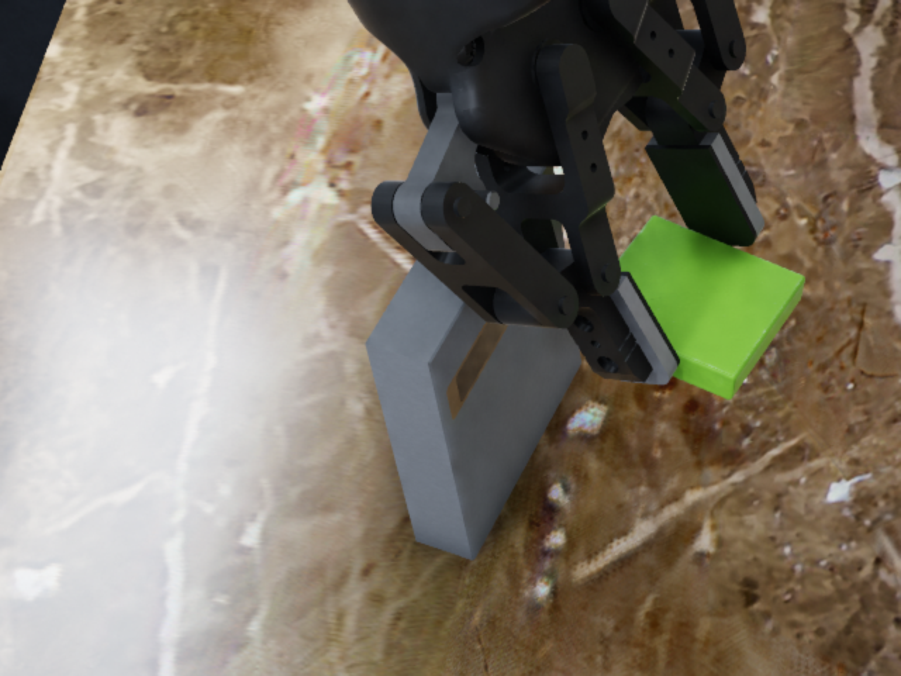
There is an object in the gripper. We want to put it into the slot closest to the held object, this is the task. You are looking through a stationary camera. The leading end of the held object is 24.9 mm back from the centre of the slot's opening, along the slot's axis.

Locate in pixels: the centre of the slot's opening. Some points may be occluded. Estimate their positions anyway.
(497, 323)
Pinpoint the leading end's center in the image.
(613, 273)
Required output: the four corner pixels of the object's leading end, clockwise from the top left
(653, 212), (649, 237), (572, 335), (575, 311)
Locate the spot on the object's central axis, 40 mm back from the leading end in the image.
(741, 327)
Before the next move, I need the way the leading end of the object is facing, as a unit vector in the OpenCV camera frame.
[-0.87, -0.39, 0.32]
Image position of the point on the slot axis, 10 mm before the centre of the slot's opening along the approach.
(528, 333)
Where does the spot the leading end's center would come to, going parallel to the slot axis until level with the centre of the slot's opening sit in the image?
(534, 250)
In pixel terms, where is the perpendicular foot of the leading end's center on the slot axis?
(577, 347)
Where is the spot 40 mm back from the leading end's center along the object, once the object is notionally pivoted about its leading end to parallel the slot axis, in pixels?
(745, 310)
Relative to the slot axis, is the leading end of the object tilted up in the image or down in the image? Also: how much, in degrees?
up, 7 deg
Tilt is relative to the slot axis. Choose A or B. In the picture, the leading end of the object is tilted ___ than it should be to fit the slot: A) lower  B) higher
B
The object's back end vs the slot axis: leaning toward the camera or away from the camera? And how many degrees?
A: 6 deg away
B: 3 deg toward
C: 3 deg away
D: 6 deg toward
C
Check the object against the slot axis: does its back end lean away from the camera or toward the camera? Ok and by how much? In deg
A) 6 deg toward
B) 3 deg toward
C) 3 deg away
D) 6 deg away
C
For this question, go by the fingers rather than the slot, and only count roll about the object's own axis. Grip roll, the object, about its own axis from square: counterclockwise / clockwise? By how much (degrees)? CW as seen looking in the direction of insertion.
clockwise, 11 deg
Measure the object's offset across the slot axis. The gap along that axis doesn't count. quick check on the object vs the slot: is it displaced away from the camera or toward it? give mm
away from the camera, 12.7 mm
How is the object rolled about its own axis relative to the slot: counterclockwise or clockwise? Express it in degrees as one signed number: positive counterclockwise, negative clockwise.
-10
